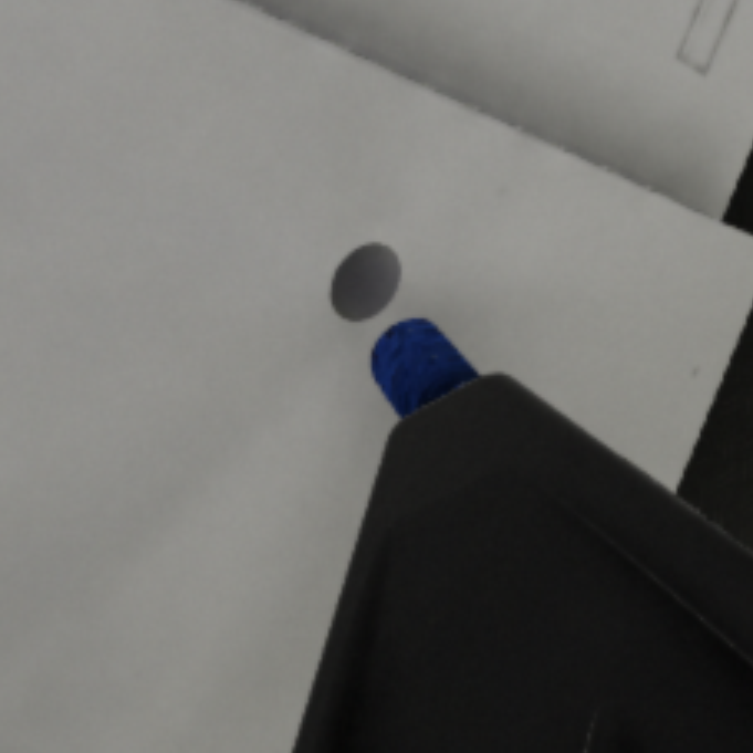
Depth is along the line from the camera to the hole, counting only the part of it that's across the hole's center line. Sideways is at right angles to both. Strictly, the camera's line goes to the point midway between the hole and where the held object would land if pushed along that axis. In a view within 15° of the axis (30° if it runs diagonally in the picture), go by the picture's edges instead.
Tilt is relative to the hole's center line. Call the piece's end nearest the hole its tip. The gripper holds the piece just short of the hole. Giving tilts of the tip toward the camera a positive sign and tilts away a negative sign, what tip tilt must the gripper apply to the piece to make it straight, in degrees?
+15.5°

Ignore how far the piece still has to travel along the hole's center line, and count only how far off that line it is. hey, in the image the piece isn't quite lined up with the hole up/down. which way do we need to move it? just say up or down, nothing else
up
